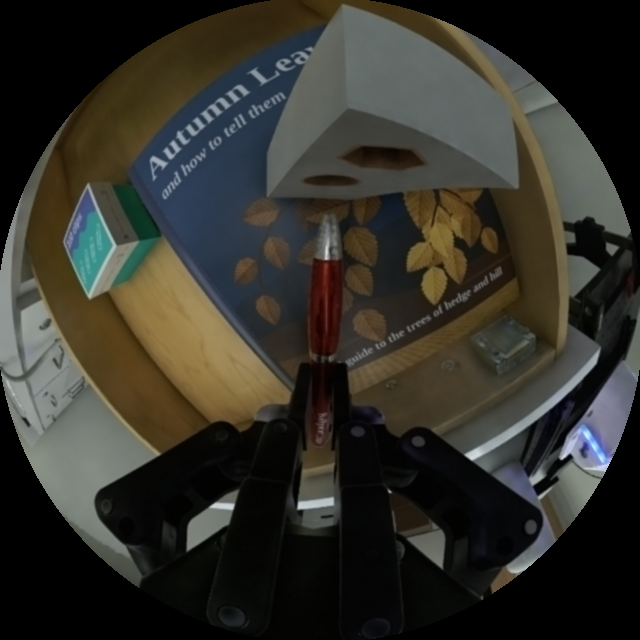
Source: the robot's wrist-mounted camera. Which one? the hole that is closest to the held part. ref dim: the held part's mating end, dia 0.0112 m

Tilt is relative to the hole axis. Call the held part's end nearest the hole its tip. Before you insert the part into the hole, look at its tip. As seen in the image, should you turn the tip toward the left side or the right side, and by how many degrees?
The left side, 2 degrees
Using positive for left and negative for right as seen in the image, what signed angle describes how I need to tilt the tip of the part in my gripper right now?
2°
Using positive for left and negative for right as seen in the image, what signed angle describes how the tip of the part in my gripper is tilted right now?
-2°
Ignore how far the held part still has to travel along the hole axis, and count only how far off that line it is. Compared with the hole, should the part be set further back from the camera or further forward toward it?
Further forward
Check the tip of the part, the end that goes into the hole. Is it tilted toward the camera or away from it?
Toward the camera
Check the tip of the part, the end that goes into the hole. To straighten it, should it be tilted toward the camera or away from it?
Away from it
